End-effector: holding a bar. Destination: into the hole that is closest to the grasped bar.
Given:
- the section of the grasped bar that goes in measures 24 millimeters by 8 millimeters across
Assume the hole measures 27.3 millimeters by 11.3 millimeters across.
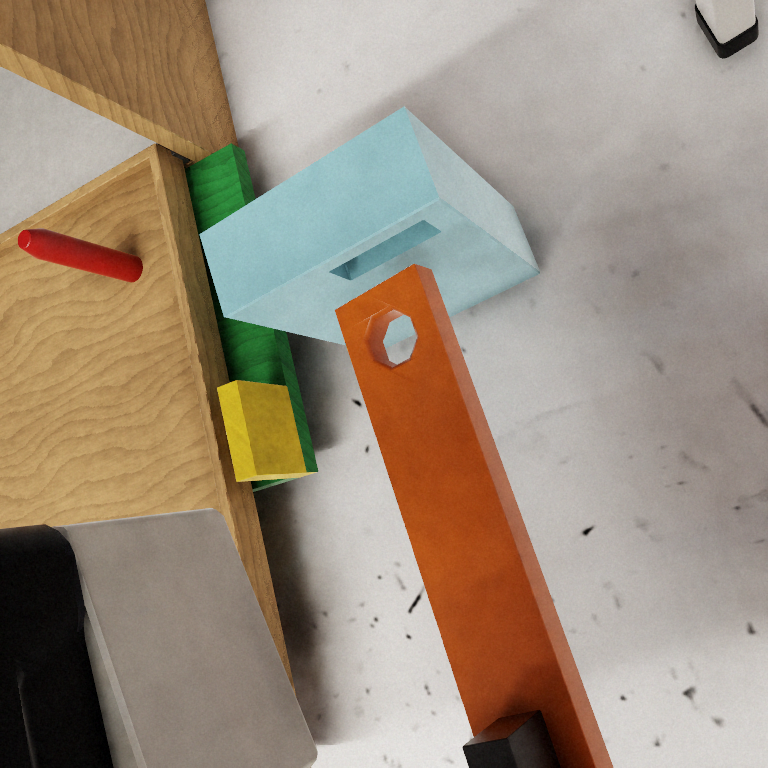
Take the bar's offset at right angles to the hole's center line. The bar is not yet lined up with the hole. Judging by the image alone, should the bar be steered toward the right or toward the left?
Toward the right
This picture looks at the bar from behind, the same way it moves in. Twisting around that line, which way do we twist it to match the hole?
Clockwise.
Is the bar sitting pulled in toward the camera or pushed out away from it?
Pulled in toward the camera, 5 mm.
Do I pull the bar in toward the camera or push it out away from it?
Push it out away from the camera, 5 mm.
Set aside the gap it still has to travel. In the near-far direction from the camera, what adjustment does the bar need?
Move it farther from the camera.
